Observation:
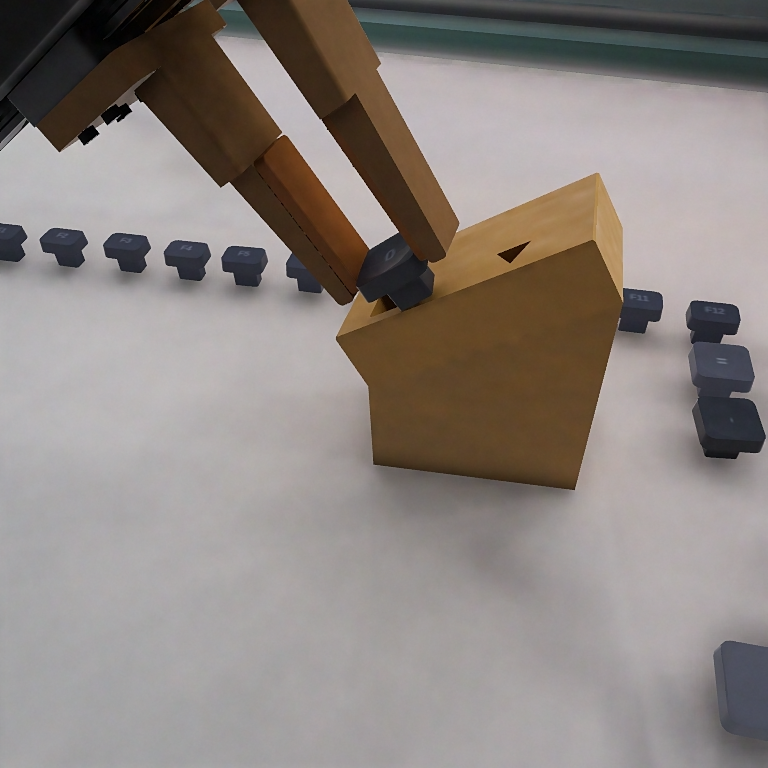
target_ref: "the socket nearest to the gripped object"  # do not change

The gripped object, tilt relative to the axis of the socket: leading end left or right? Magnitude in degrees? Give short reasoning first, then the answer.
Leading end at (417, 292)
10 mm back along its center line: (391, 259)
If it were straight, that would be at (395, 255)
The difference has a component of 5.7 px left
At about 4.63 px/mm, that's 5.7 / 4.63 = 1.2 mm
Its tail end leans asin(1.2 / 10) = 7° that way, so its leading end points right
Answer: 7° right
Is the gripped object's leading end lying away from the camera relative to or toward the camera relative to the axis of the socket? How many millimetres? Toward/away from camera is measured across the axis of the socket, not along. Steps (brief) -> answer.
Leading end at (417, 292), socket at (391, 300)
Gap along the axis ≈ 1.3 mm
Pushed straight in, it lands at (420, 297)
Its miss has a component of 12.9 px toward the camera
Scale that way ≈ 1.61 px/mm
Offset = 12.9 / 1.61 = 8.0 mm
Answer: 8.0 mm toward
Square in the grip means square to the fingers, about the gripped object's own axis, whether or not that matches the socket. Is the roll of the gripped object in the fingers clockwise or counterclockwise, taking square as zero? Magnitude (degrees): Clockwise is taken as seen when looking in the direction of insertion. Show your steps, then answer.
Across its leading end, its midline runs from (402, 300) to (433, 283)
Square in the fingers, that would run from (402, 299) to (433, 285)
So it's rolled about 7° counterclockwise
Answer: 7° counterclockwise
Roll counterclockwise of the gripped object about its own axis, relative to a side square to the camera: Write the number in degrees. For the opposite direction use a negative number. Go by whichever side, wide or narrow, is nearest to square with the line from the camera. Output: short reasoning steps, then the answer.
Across its leading end, its midline runs from (402, 300) to (433, 283)
Square to the camera, that would run from (402, 304) to (432, 279)
So it's rolled about 25° clockwise
Answer: -25
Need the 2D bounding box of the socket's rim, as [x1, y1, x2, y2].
[369, 283, 412, 318]
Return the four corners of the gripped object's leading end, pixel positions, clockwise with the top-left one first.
(404, 289), (434, 272), (432, 295), (400, 311)
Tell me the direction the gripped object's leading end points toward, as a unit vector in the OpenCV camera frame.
[0.59, 0.64, 0.49]
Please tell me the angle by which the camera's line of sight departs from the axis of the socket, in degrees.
69
